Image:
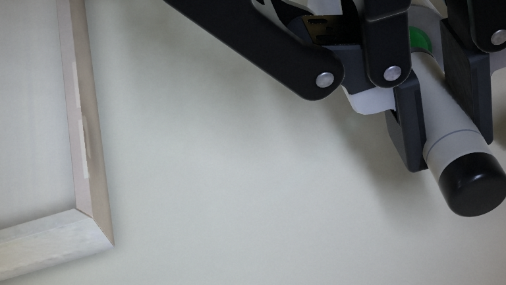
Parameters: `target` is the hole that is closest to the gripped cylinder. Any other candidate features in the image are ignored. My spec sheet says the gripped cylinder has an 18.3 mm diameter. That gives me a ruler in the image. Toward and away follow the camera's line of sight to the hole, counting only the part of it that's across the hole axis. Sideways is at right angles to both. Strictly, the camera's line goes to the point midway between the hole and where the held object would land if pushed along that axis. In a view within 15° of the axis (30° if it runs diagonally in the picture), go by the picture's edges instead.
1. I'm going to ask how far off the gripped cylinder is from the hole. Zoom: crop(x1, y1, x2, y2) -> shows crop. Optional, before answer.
crop(270, 0, 490, 220)
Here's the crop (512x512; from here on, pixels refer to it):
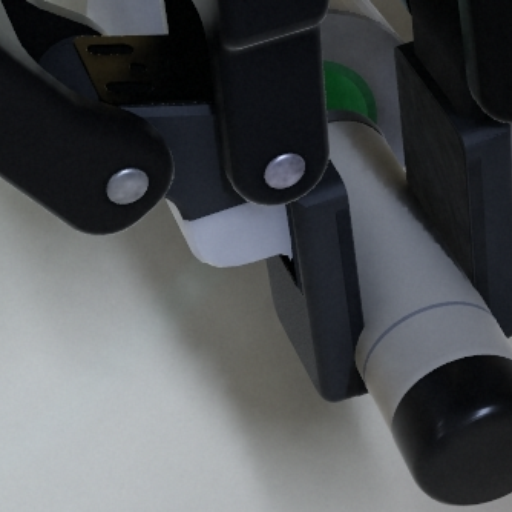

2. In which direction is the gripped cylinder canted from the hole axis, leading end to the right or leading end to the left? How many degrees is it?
3° right

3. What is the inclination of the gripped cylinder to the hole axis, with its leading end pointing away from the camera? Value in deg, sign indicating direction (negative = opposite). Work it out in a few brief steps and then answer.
If it were straight, the gripped cylinder would be seen about 39° from end-on
It's seen about 43° from end-on
Its tail end leans 43 - 39 = 4° further from the camera, so its leading end points nearer to the camera
Answer: -4

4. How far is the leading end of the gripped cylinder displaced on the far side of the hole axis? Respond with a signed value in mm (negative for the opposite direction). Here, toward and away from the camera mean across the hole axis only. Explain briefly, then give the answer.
Leading end at x=321, y=159, hole at x=296, y=135
Gap along the axis ≈ 5.9 mm
Pushed straight in, it lands at x=307, y=138
Its miss has a component of 9.1 px further from the camera
Scale that way ≈ 5.43 px/mm
Offset = 9.1 / 5.43 = 1.7 mm
Answer: 1.7
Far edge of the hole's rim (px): x=329, y=182
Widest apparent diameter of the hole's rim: 152 px
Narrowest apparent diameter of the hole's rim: 117 px
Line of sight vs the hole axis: 38°
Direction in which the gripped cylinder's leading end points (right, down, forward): [-0.19, -0.66, 0.72]
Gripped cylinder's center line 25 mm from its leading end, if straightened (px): x=389, y=258
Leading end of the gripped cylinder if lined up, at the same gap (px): x=311, y=155
